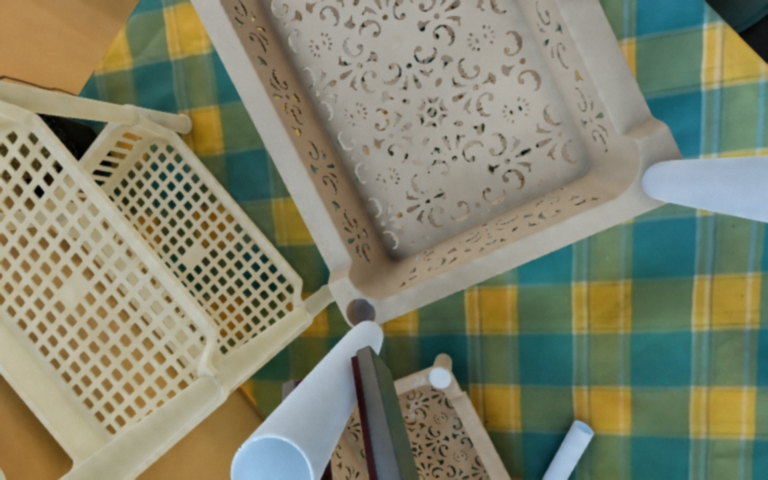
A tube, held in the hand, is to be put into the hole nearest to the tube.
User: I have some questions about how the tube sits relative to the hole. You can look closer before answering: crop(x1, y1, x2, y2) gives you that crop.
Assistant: crop(300, 280, 450, 430)
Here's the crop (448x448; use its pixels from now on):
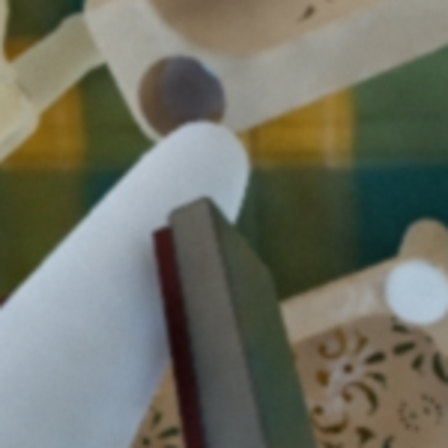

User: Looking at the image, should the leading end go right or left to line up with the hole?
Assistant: Left

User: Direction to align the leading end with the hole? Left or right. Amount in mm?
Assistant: 8.8 mm left

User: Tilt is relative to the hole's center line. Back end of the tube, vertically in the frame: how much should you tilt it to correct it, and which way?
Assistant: 9°, down

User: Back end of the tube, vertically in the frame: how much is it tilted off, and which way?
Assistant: 9°, up

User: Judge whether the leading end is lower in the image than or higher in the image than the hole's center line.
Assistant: Lower

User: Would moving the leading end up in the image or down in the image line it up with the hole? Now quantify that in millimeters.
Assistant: 5.1 mm up

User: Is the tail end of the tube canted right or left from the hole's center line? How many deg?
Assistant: 6° right
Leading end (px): (203, 166)
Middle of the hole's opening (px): (181, 99)
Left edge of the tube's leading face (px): (158, 163)
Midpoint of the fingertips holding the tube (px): (112, 295)
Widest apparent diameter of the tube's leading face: 93 px
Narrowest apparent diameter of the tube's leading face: 90 px
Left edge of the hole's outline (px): (137, 95)
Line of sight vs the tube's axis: 16°
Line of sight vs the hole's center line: 26°
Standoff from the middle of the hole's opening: 16.8 mm
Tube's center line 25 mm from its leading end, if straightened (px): (157, 233)
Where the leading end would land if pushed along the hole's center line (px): (229, 130)
